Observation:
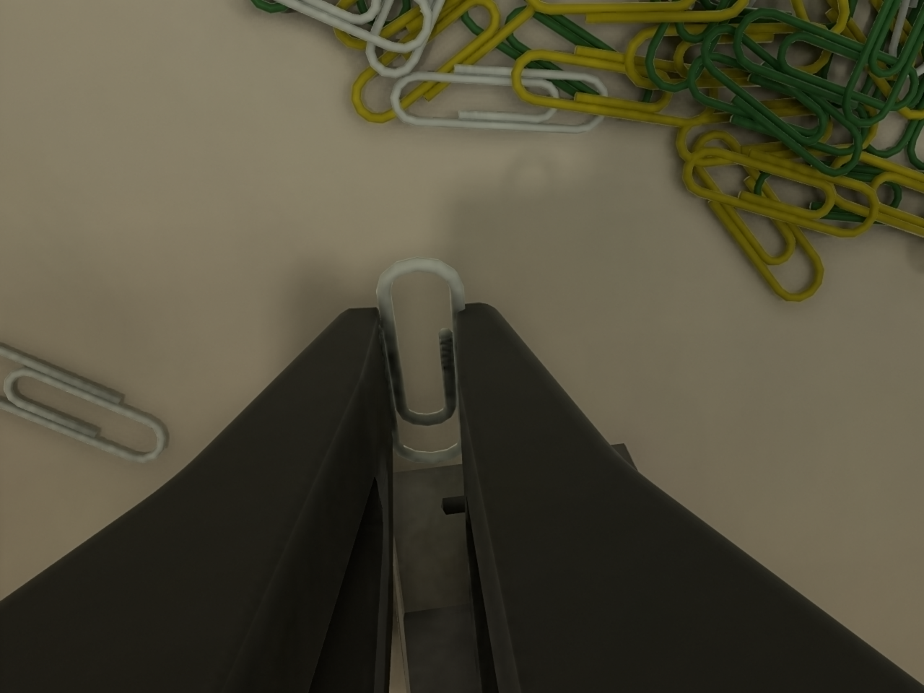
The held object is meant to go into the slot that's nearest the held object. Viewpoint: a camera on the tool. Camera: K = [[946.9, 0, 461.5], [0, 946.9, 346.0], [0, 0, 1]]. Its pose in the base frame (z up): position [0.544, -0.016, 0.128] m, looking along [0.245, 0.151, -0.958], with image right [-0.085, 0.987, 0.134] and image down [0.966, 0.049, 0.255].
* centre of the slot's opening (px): (486, 500)
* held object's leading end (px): (432, 460)
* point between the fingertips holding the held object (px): (422, 364)
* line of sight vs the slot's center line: 48°
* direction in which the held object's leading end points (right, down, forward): [0.04, 0.62, 0.79]
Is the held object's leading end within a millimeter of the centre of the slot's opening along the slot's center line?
no
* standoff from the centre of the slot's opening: 6.0 mm
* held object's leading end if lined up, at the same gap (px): (485, 455)
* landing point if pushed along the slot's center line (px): (435, 506)
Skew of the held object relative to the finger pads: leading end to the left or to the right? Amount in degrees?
0°
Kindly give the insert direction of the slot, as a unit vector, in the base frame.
[0.94, 0.16, -0.30]
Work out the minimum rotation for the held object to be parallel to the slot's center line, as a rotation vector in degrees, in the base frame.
[2, -19, -3]
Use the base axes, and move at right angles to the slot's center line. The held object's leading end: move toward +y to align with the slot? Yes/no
yes
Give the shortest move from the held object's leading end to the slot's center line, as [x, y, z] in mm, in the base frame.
[-0.8, 5.3, 0.2]
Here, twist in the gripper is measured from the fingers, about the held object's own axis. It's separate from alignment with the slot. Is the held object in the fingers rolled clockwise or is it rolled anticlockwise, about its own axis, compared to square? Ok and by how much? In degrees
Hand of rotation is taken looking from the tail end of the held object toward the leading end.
0°
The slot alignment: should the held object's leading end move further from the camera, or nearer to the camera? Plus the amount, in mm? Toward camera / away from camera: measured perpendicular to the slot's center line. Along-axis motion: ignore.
further, 0.4 mm
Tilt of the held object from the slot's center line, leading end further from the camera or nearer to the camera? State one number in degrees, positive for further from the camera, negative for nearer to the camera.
+19
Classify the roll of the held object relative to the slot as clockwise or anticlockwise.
clockwise
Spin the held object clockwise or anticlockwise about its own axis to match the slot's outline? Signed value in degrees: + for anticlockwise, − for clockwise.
+7
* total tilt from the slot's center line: 19°
